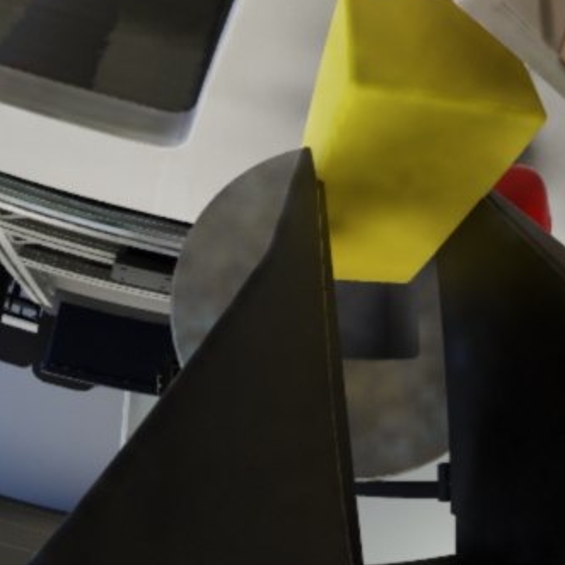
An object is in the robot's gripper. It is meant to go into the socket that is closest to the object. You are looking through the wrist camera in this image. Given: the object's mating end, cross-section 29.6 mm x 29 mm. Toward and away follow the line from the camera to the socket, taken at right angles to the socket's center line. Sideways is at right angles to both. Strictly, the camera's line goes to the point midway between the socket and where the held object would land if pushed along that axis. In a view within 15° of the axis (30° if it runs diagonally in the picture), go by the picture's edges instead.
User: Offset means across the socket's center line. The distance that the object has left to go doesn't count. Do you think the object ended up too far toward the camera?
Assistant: No
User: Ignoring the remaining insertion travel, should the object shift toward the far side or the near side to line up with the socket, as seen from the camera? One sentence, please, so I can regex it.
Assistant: It should shift toward the near side.
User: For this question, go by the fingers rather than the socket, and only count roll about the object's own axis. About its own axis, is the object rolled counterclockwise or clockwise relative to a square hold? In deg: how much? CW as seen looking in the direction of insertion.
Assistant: 1 deg counterclockwise
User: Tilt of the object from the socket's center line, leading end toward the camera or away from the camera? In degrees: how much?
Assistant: 7 deg toward
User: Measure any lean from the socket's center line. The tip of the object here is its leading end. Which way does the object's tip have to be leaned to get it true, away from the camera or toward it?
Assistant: Away
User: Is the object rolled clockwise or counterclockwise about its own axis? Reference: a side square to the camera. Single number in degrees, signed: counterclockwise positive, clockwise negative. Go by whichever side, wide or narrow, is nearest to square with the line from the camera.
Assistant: 24
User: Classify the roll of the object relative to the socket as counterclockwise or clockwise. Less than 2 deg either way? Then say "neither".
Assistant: neither
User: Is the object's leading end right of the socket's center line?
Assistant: No
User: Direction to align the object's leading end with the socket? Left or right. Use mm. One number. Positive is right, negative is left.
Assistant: 12
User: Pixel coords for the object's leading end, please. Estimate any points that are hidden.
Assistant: (349, 227)
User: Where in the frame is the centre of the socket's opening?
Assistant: (357, 299)
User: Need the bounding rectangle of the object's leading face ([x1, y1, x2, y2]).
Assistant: [288, 173, 409, 284]
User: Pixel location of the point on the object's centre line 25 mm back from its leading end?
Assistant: (377, 170)
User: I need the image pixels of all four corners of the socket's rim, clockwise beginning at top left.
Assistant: (297, 238), (414, 245), (419, 358), (291, 356)
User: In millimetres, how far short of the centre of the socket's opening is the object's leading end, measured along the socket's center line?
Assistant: 14 mm
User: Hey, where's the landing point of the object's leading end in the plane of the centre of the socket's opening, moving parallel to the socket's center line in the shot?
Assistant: (340, 246)
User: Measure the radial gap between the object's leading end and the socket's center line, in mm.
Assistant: 16
